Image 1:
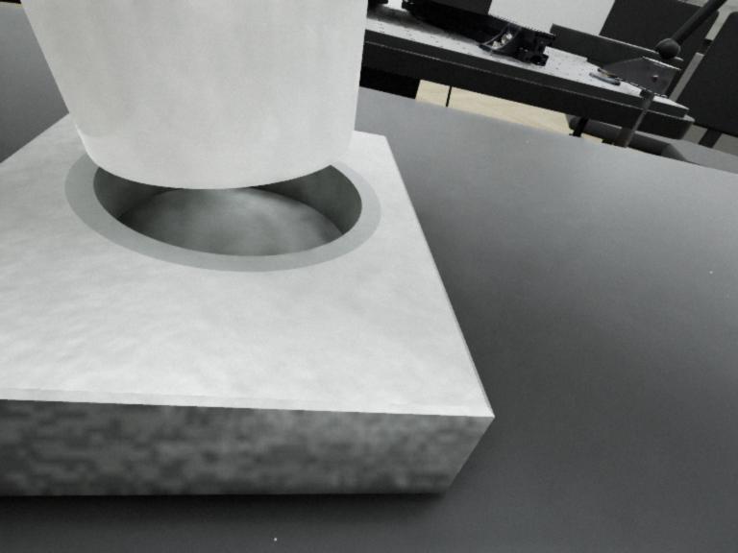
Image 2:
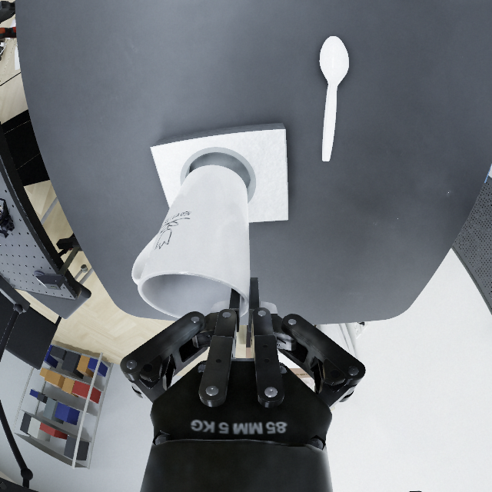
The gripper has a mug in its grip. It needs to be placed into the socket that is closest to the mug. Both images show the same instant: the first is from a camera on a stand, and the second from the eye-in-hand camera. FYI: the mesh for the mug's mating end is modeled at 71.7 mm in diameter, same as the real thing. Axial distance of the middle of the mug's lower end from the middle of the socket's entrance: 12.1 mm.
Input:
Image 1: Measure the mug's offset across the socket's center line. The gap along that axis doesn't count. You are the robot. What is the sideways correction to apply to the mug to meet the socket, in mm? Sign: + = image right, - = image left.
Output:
+3 mm
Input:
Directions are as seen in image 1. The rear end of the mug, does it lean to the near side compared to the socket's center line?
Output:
No
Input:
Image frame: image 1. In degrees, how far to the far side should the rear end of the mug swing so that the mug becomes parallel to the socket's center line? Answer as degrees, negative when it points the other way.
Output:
-3
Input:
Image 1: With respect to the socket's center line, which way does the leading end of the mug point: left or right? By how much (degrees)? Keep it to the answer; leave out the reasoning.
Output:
9° right
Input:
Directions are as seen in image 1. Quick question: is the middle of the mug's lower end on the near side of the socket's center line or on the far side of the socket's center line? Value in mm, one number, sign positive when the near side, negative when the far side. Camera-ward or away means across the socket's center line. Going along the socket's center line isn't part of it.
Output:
-2
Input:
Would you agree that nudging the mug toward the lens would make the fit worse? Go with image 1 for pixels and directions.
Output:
No
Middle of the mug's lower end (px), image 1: (229, 138)
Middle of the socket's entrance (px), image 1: (239, 182)
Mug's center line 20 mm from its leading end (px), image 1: (218, 59)
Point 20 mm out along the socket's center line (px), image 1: (242, 114)
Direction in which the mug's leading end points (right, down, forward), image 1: [-0.05, 0.81, 0.59]
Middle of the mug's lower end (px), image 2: (214, 191)
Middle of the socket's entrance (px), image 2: (217, 183)
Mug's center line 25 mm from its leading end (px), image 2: (211, 207)
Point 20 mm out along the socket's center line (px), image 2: (215, 192)
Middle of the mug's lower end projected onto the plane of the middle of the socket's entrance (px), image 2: (216, 186)
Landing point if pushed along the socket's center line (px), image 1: (228, 178)
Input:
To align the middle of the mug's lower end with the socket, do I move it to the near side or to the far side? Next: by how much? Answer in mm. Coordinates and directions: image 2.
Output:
4 mm to the near side
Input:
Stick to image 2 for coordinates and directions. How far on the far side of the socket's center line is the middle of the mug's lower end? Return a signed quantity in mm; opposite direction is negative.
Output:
4
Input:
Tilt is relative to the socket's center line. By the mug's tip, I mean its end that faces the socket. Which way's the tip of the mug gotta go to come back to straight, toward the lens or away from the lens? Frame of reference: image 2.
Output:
Away
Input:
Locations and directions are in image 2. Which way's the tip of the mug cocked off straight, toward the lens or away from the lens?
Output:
Toward
